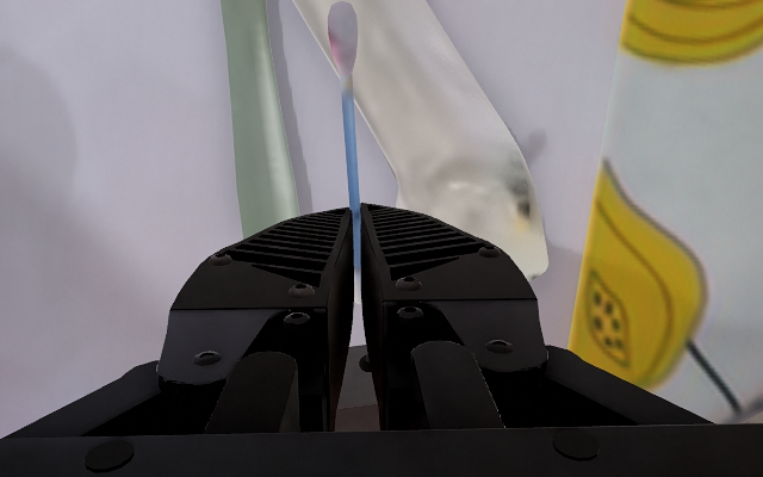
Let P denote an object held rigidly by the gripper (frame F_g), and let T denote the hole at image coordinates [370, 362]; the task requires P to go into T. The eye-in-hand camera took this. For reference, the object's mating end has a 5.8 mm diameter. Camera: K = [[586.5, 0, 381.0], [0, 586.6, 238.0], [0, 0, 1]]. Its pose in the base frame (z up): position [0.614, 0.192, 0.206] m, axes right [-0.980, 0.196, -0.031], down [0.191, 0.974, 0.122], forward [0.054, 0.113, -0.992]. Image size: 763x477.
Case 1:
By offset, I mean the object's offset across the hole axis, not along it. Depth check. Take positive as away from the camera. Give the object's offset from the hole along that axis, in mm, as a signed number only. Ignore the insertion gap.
+8
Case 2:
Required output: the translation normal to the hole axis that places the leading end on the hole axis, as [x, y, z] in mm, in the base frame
[0.0, 3.9, 6.6]
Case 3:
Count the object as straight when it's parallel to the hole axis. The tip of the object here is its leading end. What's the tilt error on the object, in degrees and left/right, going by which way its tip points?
5° left
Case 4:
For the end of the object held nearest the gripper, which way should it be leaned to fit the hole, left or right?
left
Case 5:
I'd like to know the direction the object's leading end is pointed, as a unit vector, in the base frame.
[0.15, 0.81, -0.56]
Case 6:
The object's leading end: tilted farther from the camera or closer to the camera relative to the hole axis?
Farther
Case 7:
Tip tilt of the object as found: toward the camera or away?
As found, the tip is tilted 5° away from the camera.
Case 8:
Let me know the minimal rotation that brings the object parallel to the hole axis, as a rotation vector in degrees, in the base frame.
[4, 3, 5]
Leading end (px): [361, 301]
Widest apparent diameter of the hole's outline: 24 px
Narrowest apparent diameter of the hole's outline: 18 px
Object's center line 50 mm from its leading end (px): [350, 144]
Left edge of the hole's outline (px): [358, 365]
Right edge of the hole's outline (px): [382, 360]
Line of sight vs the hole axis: 41 degrees
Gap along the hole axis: 16 mm
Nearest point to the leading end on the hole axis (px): [362, 321]
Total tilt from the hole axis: 7 degrees
